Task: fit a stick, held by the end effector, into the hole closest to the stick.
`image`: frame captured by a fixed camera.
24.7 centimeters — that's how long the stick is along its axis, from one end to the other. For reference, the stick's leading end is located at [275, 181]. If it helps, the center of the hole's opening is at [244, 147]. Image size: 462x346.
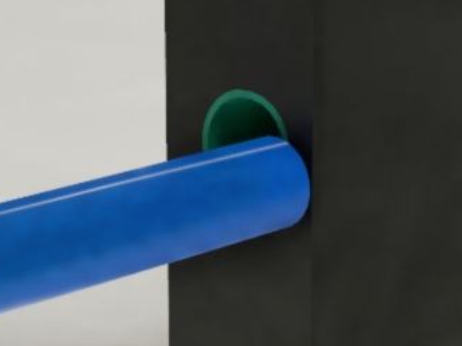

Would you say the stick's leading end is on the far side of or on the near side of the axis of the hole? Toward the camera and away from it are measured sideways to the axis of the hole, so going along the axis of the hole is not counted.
Near side
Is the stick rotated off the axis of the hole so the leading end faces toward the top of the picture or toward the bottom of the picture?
Up
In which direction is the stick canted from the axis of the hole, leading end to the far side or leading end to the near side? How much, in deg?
Near side, 2°
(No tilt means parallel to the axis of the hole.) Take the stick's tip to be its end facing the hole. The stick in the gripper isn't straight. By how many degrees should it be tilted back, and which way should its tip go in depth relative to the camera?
2°, tip away from the camera
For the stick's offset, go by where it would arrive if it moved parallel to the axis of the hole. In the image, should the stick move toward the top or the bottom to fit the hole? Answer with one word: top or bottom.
top
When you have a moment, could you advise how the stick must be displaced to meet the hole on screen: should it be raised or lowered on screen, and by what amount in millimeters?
Raised, 3.4 mm
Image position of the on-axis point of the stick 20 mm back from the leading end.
[98, 232]
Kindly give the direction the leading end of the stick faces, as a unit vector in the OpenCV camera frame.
[0.70, -0.26, 0.67]
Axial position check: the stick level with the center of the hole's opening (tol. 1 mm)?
Yes
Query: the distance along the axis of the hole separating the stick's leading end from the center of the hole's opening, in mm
0.8 mm
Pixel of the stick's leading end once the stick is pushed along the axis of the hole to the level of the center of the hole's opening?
[281, 180]
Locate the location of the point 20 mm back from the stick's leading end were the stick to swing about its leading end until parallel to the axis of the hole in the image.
[101, 214]
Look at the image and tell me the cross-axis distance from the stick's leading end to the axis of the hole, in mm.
5.0 mm
